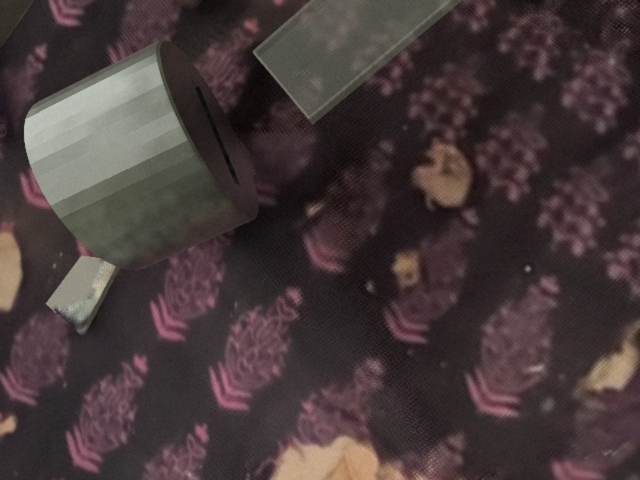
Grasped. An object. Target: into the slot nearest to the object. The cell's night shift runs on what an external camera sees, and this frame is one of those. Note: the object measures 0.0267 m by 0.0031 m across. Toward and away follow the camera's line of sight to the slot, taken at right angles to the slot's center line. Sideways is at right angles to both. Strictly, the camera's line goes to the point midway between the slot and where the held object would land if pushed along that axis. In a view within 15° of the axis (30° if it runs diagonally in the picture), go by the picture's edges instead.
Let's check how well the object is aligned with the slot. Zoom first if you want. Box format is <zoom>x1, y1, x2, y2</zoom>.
<zoom>130, 0, 460, 330</zoom>
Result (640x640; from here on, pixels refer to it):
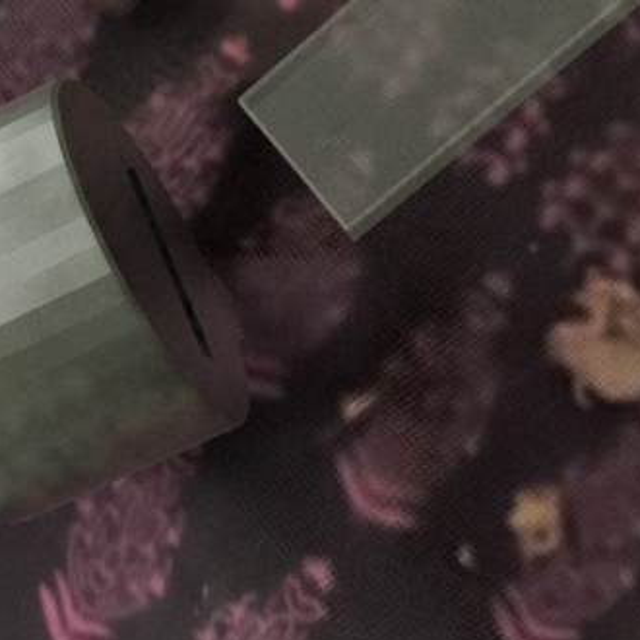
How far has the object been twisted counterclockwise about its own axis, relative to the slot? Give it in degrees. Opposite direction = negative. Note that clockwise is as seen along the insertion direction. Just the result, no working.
-17
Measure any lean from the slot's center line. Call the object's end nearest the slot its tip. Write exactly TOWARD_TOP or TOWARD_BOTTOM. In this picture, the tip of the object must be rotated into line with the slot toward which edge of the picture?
TOWARD_TOP
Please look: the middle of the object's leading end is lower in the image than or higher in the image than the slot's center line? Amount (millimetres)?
higher, 3.3 mm
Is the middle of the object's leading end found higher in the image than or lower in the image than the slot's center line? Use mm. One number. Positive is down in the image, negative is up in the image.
-3.3
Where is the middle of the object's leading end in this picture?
[293, 168]
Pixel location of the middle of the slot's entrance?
[167, 258]
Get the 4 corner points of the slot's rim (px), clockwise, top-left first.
[118, 153], [133, 166], [214, 360], [203, 355]
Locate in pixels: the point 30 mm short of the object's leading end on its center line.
[480, 9]
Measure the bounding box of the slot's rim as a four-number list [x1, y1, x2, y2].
[118, 153, 214, 360]
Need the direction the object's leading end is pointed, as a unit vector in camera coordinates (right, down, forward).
[-0.78, 0.62, 0.10]
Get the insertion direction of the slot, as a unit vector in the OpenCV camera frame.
[-0.91, 0.39, 0.10]
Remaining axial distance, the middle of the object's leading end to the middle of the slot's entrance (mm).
19.6 mm
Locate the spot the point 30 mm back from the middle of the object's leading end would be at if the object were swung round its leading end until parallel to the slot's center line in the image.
[512, 63]
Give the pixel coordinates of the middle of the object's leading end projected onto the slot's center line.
[304, 193]
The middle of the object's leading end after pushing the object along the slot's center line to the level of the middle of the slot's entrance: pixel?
[156, 233]
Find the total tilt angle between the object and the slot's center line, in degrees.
15°
